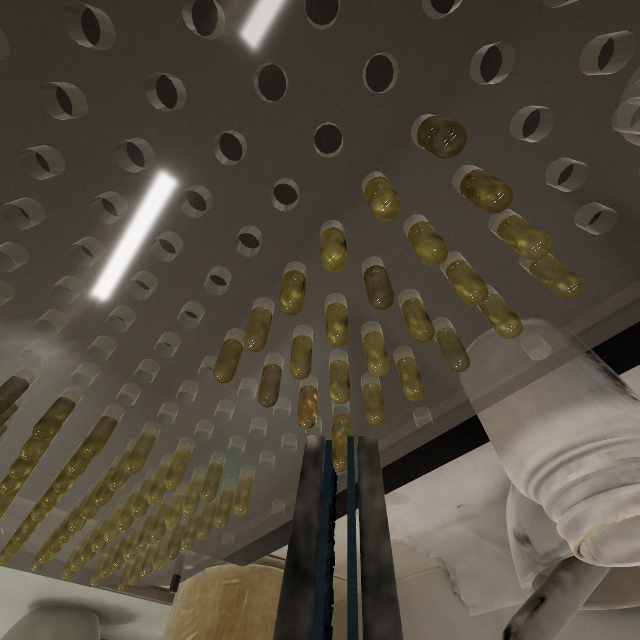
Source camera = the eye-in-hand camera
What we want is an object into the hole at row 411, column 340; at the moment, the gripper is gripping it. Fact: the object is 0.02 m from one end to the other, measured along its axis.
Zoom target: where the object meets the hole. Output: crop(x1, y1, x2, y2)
crop(260, 340, 390, 470)
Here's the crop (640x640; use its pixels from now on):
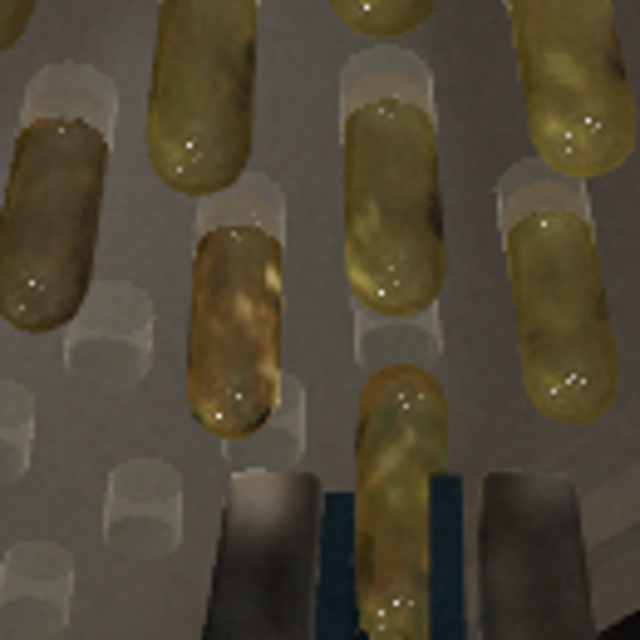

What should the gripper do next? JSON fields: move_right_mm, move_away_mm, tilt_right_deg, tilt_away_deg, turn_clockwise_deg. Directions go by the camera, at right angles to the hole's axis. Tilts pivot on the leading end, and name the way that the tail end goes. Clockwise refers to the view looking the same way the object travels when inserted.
{"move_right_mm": -0.3, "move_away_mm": 5.4, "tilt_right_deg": 3, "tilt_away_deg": -1, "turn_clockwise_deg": 0}

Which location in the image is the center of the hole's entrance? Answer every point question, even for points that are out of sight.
(398, 352)

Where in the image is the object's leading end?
(403, 372)

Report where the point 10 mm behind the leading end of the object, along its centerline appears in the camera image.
(401, 501)

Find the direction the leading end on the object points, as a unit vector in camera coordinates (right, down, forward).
[0.06, -0.59, 0.80]

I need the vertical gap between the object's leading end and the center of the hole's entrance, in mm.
6.2

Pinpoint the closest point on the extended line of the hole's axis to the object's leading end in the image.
(402, 422)

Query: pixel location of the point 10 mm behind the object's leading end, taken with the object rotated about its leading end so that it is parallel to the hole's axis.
(411, 499)

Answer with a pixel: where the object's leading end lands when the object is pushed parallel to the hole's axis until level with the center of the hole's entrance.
(398, 302)
